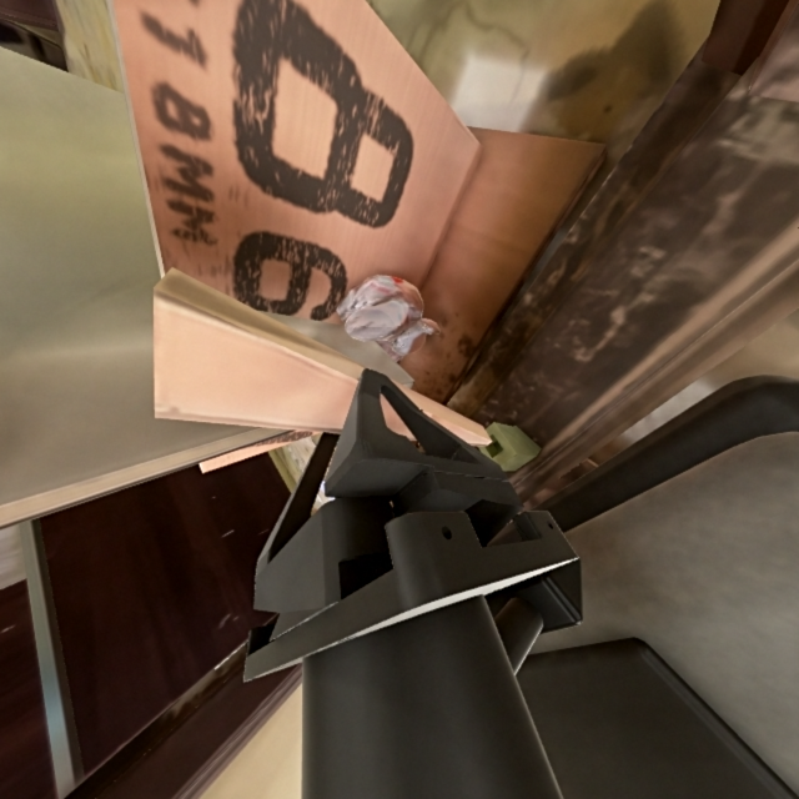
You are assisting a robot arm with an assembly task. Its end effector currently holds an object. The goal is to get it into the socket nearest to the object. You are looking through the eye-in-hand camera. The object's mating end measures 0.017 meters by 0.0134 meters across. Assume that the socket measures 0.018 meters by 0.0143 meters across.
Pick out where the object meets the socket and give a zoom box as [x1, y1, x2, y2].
[420, 370, 550, 500]
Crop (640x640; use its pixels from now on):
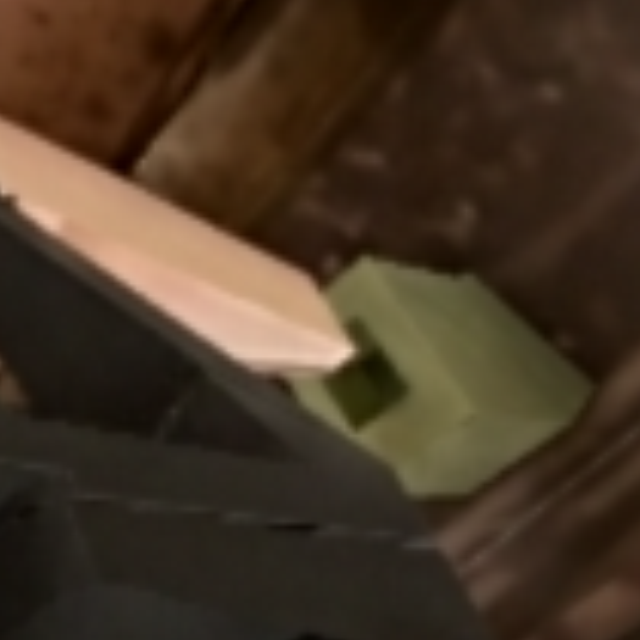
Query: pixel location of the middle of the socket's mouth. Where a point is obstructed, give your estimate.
[356, 373]
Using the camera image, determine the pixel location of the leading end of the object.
[315, 326]
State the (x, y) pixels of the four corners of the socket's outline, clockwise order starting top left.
[304, 356], [357, 313], [412, 391], [355, 434]
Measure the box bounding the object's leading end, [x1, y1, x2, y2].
[276, 275, 356, 378]
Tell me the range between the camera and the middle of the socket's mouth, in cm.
25.1 cm
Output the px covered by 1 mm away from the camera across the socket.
4.9
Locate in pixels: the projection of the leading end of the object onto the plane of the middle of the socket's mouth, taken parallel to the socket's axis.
[362, 333]
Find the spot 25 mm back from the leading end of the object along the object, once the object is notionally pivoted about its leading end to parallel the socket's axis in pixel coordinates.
[236, 314]
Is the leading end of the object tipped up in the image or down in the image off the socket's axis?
Down
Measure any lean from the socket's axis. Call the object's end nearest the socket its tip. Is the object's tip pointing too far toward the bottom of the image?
Yes
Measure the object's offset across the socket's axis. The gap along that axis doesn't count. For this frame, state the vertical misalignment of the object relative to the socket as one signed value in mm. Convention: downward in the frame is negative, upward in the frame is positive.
+8 mm
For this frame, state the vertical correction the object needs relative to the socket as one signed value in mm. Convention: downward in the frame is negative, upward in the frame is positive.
-8 mm
